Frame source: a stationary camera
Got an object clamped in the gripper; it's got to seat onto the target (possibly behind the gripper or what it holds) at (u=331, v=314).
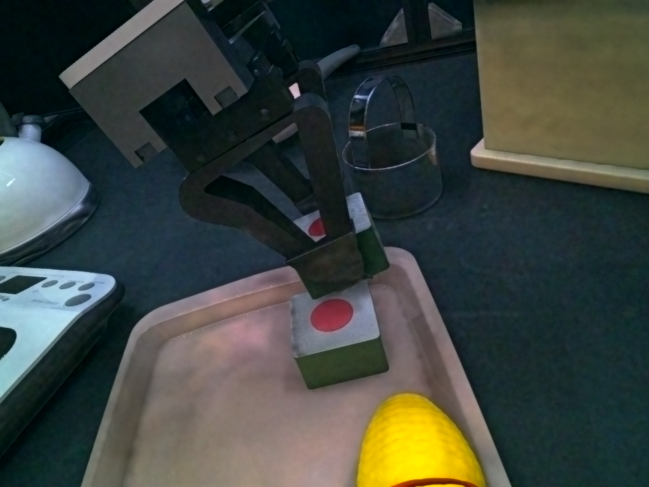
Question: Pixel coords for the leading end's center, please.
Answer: (347, 263)
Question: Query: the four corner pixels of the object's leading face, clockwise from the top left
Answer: (309, 258), (377, 229), (391, 269), (312, 302)
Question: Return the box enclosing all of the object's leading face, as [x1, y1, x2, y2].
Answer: [309, 229, 391, 302]
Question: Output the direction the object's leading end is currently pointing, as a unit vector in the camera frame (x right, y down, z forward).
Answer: [0.42, 0.79, 0.44]
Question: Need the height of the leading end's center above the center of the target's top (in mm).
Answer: 6.0
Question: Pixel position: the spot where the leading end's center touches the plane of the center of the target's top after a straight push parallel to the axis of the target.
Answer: (350, 273)
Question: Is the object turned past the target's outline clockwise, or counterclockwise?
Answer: counterclockwise
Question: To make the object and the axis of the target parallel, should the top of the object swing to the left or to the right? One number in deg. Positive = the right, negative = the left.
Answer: 9
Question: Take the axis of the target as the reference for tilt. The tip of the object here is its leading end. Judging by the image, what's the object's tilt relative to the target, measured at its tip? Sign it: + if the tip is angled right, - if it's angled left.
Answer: 9°
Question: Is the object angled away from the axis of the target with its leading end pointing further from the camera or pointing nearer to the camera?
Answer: nearer
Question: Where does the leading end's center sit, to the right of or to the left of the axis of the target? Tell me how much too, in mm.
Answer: 13.2 mm right
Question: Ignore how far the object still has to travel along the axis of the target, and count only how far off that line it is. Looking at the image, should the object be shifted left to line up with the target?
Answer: Yes
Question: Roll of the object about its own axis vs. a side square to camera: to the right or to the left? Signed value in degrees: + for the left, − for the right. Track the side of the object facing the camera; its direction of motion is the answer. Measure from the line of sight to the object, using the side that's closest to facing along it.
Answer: 8
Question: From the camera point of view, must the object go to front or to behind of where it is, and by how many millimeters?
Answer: To front, 21.6 mm
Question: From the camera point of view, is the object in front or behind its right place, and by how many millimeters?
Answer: Behind, 21.6 mm
